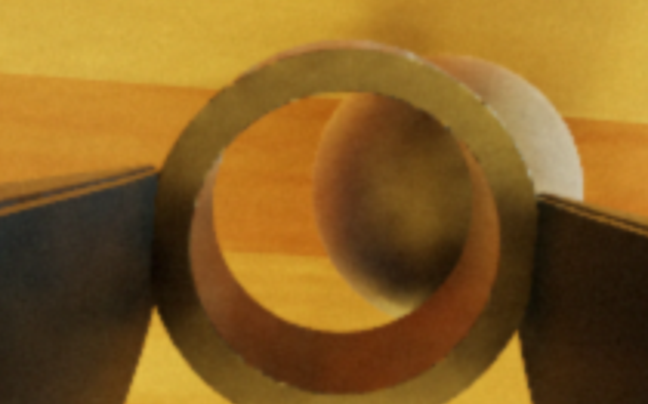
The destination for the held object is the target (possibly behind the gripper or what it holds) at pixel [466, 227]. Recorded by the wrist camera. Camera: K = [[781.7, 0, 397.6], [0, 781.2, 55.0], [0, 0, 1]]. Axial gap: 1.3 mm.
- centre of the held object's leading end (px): (344, 205)
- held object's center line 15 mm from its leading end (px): (347, 244)
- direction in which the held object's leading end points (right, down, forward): [-0.08, -0.08, 0.99]
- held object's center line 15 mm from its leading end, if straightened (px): (345, 245)
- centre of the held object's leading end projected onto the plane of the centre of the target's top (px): (344, 202)
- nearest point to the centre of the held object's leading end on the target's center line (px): (468, 230)
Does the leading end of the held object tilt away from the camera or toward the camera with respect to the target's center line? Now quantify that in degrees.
0°
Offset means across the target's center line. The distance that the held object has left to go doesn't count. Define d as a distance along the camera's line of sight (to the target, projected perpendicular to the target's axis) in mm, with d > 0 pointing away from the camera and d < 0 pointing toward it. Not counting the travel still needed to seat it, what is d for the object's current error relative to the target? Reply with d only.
-7.5
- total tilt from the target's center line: 1°
